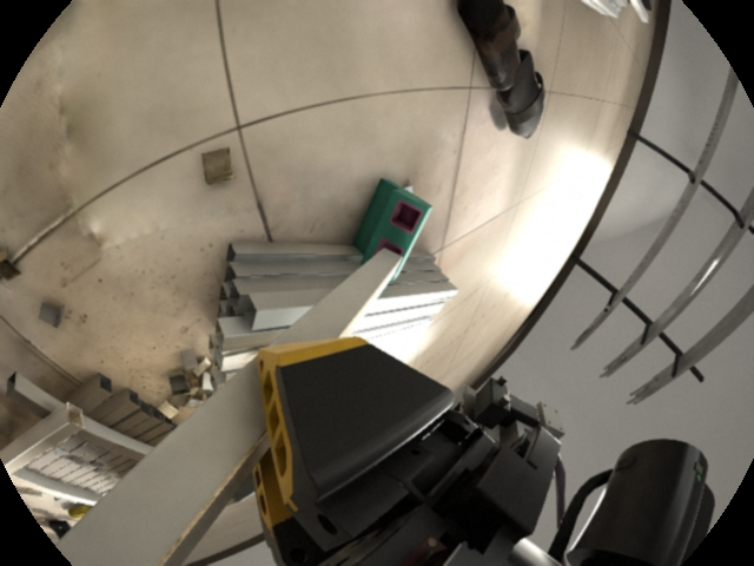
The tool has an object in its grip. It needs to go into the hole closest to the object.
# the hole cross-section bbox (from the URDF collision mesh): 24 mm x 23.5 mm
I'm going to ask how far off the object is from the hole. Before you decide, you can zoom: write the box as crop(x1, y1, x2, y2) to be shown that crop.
crop(330, 200, 450, 320)
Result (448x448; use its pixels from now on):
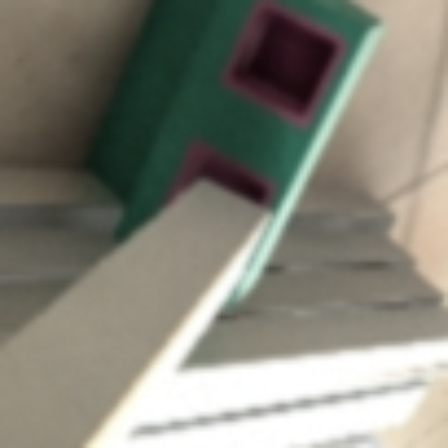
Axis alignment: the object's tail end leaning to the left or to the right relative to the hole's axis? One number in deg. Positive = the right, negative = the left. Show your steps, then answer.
Leading end at (221, 228)
50 mm back along its center line: (177, 276)
If it were straight, that would be at (154, 280)
The difference has a component of 21.7 px to the right
At about 3.83 px/mm, that's 21.7 / 3.83 = 5.7 mm
Its tail end leans asin(5.7 / 50) = 7° that way, so its leading end points to the left
Answer: 7
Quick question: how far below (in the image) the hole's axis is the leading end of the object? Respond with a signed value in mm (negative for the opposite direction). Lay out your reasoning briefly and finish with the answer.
Leading end at (221, 228), hole at (216, 202)
Gap along the axis ≈ 10.8 mm
Pushed straight in, it lands at (232, 218)
Its miss has a component of 14.1 px toward the bottom of the picture
Scale that way ≈ 3.29 px/mm
Offset = 14.1 / 3.29 = 4.3 mm
Answer: 4.3
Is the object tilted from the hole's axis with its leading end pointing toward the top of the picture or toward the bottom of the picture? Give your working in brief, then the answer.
Leading end at (221, 228)
50 mm back along its center line: (177, 276)
If it were straight, that would be at (154, 280)
The difference has a component of 6.0 px toward the top of the picture
At about 3.92 px/mm, that's 6.0 / 3.92 = 1.5 mm
Its tail end leans asin(1.5 / 50) = 2° that way, so its leading end points toward the bottom of the picture
Answer: Down
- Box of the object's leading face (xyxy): [171, 176, 272, 279]
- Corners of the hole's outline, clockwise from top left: (197, 149), (268, 188), (234, 256), (166, 216)
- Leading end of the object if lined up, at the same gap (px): (204, 211)
